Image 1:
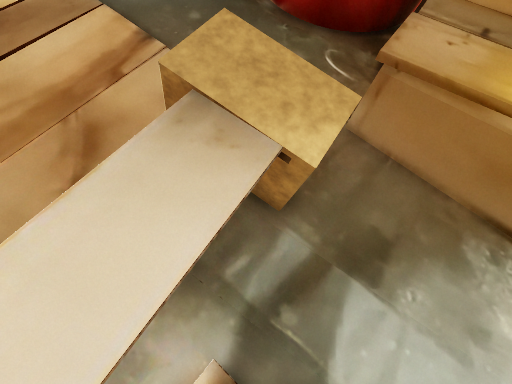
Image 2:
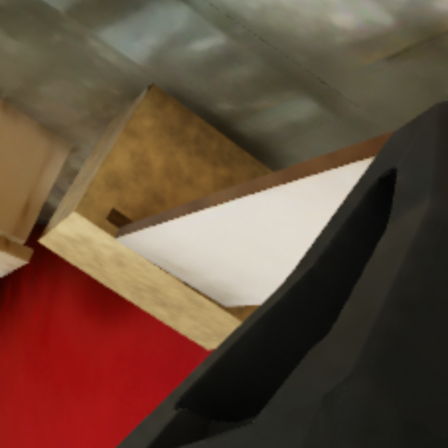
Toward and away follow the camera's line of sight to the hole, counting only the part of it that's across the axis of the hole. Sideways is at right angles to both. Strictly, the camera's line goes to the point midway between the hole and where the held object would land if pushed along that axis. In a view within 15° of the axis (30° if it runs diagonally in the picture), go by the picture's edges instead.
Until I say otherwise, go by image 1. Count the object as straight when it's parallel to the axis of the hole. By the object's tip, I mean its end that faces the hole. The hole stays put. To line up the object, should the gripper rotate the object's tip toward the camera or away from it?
Rotate the tip 8.2° toward the camera.
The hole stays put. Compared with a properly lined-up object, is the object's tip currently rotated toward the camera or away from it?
The tip is rotated 8.2° away from the camera.
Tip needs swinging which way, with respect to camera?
Toward the camera.
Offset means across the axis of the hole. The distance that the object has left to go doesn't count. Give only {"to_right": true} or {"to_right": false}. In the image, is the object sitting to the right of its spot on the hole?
{"to_right": false}
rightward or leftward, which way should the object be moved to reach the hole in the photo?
rightward
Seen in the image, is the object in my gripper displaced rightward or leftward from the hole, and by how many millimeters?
Leftward, 6.7 mm
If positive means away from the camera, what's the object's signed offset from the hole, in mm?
-2.5 mm
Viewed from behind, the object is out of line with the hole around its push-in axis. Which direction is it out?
Counterclockwise
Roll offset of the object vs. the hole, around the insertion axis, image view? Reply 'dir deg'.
ccw 2.0
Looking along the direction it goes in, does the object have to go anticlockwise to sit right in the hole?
No
